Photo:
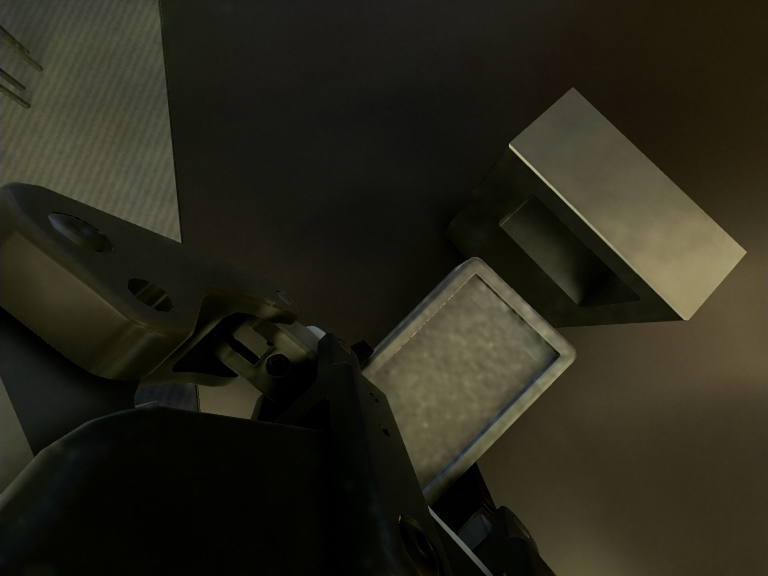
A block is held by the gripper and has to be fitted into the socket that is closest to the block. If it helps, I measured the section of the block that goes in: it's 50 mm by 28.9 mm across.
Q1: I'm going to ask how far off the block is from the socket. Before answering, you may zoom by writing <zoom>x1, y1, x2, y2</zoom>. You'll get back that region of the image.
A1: <zoom>300, 150, 720, 570</zoom>
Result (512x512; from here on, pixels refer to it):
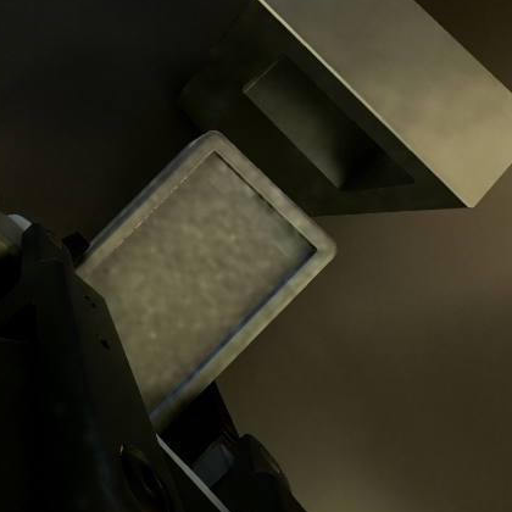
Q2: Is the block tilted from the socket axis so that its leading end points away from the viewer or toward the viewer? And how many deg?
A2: 8 degrees toward
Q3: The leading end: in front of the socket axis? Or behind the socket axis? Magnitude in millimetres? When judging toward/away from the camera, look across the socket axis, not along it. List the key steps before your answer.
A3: Leading end at x=260, y=185, socket at x=316, y=129
Gap along the axis ≈ 26.0 mm
Pushed straight in, it lands at x=312, y=133
Its miss has a component of 5.2 px away from the viewer
Scale that way ≈ 1.8 px/mm
Offset = 5.2 / 1.8 = 2.9 mm
Answer: 2.9 mm behind
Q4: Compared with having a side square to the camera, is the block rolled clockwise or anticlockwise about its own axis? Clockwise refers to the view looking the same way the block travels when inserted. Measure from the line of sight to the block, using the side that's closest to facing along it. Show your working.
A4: Across its leading end, its midline runs from x=204, y=132 to x=316, y=240
Square to the camera, that would run from x=202, y=136 to x=324, y=241
So it's rolled about 13° clockwise
Answer: Clockwise
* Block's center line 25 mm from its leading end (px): x=204, y=241
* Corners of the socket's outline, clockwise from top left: x=240, y=89, x=284, y=50, x=416, y=182, x=342, y=193
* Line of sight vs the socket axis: 57 degrees
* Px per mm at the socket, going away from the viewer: 1.8
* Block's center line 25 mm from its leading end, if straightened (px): x=205, y=240
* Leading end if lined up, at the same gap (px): x=262, y=183
